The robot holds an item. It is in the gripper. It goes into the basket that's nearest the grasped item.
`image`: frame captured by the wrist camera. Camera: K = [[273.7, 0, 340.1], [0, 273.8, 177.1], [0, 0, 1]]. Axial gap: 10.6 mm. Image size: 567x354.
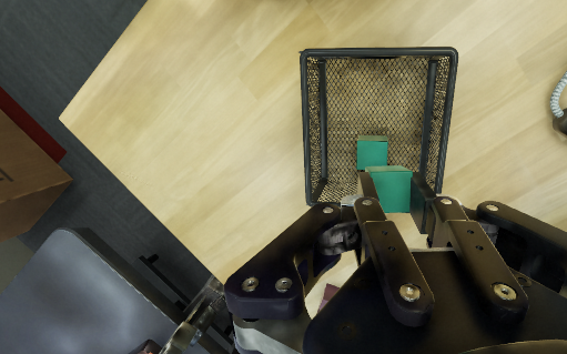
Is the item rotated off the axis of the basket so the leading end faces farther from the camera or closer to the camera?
farther

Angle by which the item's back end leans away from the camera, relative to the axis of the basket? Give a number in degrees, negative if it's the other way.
-9

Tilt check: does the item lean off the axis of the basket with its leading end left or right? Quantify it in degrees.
left, 9°

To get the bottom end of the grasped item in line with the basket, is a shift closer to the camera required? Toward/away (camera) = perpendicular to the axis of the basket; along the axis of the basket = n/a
yes

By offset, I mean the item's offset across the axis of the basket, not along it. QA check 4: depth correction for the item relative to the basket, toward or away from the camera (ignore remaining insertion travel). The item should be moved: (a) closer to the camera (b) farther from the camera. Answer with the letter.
a

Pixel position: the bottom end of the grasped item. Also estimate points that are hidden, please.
(383,184)

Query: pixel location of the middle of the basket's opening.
(372,137)

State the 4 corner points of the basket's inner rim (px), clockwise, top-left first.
(305,56), (451,54), (433,209), (311,202)

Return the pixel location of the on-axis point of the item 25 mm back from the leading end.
(390,192)

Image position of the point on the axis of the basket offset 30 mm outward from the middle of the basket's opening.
(371,146)

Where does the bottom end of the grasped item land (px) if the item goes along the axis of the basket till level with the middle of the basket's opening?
(382,179)

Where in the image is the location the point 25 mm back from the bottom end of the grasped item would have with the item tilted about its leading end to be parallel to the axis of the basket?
(383,198)
